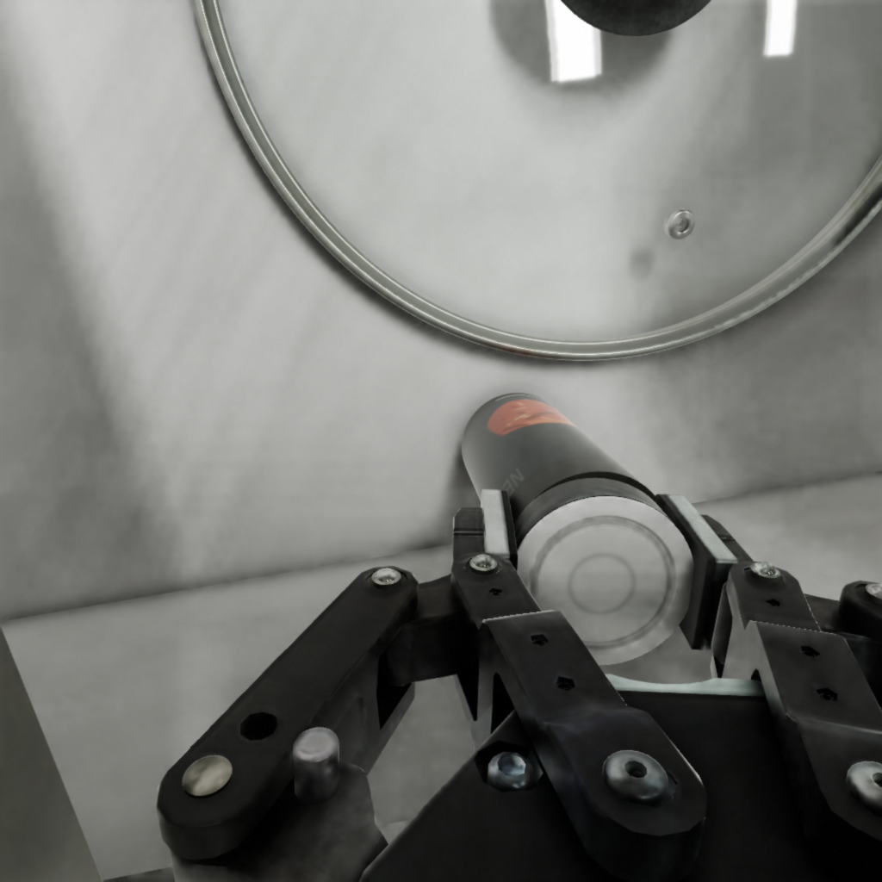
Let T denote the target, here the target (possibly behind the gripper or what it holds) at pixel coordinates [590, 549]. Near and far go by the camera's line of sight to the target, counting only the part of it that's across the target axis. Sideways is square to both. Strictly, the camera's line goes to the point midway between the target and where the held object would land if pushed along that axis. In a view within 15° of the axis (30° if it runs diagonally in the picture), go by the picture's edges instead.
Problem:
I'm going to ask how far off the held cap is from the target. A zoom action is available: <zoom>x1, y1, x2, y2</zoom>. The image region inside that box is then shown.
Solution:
<zoom>330, 380, 670, 720</zoom>
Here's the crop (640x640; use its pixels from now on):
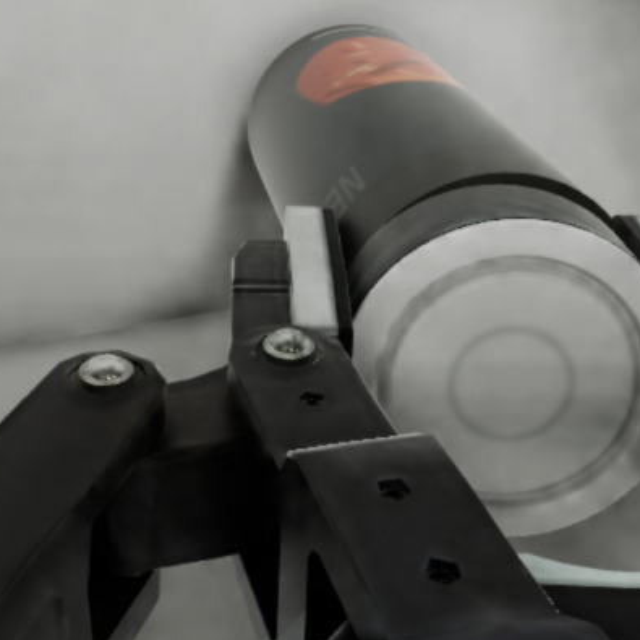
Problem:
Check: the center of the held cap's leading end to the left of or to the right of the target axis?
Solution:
Left
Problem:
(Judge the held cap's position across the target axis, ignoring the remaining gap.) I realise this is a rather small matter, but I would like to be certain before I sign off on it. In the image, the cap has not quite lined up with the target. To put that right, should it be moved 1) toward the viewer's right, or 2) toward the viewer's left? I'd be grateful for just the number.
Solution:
1
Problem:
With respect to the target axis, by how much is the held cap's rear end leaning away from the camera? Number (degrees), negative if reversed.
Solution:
-6
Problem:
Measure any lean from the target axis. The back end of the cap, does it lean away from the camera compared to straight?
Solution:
No
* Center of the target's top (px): x=490, y=318
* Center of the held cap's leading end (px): x=488, y=336
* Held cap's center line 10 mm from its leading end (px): x=506, y=373
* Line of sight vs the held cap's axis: 28°
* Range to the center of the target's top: 16.0 cm
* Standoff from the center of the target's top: 4.2 mm
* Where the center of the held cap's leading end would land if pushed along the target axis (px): x=477, y=321
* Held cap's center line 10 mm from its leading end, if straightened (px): x=516, y=376
